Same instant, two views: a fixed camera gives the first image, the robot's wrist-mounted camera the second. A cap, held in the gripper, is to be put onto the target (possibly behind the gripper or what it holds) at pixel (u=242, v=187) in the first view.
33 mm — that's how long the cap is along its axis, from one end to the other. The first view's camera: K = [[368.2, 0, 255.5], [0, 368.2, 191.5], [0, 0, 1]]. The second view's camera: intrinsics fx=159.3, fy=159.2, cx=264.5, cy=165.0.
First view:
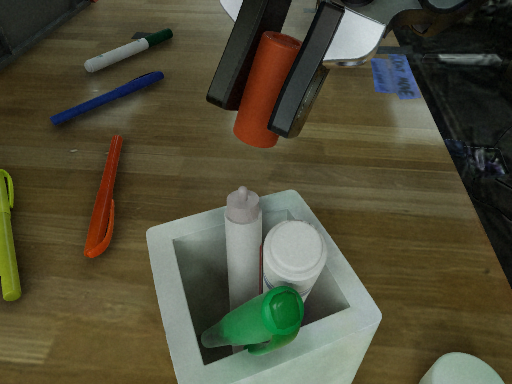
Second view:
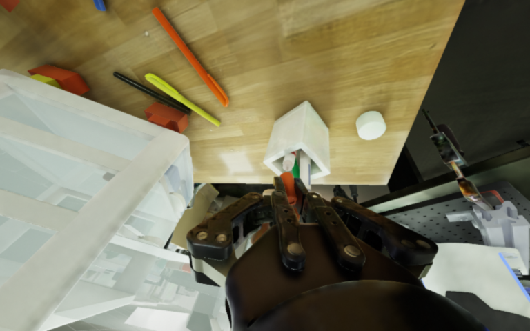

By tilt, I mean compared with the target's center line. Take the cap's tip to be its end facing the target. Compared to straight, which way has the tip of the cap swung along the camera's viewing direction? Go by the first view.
Toward the camera

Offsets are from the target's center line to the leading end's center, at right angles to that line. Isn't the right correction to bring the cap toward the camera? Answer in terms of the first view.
Yes

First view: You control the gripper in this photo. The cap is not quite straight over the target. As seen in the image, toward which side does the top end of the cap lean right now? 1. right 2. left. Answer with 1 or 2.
1

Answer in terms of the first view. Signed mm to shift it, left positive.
4.6 mm

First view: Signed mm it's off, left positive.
-4.6 mm

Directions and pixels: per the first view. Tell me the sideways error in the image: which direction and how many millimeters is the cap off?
Right, 4.6 mm
